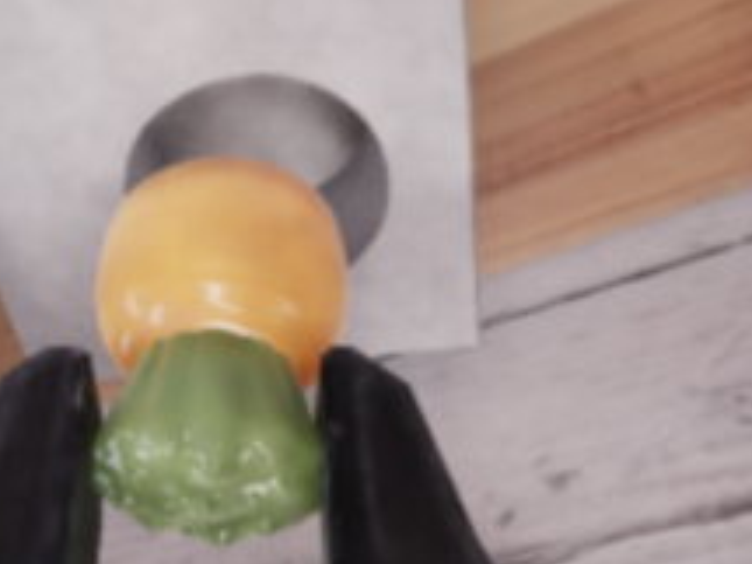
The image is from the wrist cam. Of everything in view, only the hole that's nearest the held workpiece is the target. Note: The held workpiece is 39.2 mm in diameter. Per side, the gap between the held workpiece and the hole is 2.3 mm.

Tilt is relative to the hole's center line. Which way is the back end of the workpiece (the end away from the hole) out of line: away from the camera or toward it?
Away from the camera

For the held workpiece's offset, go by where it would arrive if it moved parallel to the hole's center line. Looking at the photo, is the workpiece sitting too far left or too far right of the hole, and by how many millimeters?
Too far left, 4 mm

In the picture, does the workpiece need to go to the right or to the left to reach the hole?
It needs to go to the right.

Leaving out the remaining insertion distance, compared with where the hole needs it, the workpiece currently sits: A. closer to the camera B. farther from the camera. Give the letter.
B

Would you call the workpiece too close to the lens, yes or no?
No

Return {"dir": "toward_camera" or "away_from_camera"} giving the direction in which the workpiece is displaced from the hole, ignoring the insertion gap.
{"dir": "away_from_camera"}
